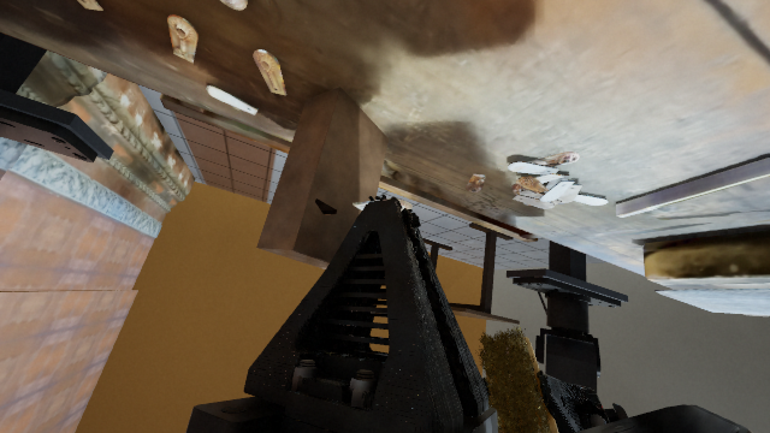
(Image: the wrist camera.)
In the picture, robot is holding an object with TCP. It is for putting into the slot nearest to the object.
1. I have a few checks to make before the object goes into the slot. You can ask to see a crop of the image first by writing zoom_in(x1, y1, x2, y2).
zoom_in(280, 110, 440, 270)
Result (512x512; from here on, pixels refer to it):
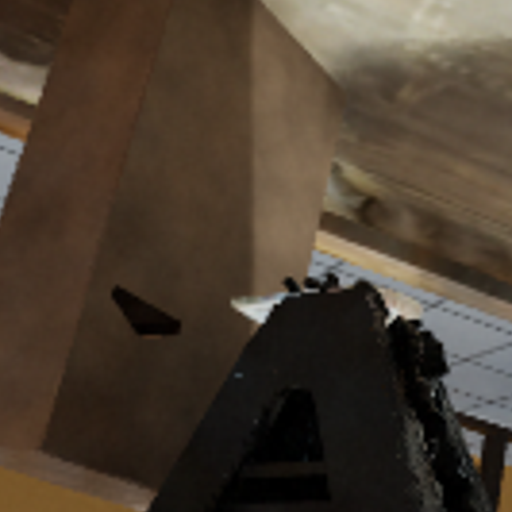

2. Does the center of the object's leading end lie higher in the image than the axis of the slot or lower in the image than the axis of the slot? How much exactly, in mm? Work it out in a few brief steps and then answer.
Leading end at (248, 313), slot at (145, 319)
Gap along the axis ≈ 12.5 mm
Pushed straight in, it lands at (185, 316)
Its miss has a component of 1.5 px toward the top of the picture
Scale that way ≈ 6.65 px/mm
Offset = 1.5 / 6.65 = 0.2 mm
So: 0.2 mm higher

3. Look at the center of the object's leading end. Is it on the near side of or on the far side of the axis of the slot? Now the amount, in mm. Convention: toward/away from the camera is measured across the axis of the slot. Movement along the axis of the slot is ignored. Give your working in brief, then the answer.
Leading end at (248, 313), slot at (145, 319)
Gap along the axis ≈ 12.5 mm
Pushed straight in, it lands at (185, 316)
Its miss has a component of 40.6 px to the far side
Scale that way ≈ 4.74 px/mm
Offset = 40.6 / 4.74 = 8.6 mm
So: 8.6 mm to the far side

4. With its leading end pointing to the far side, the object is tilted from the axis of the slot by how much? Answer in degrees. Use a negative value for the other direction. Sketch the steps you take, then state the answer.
If it were straight, the object would be seen about 50° from end-on
It's seen about 51° from end-on
Its back end leans 51 - 50 = 1° to the far side, so its leading end points to the near side
So: -1

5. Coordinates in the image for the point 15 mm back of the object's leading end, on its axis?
(333, 309)

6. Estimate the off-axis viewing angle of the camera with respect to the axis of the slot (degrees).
44

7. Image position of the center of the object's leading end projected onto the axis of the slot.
(209, 316)
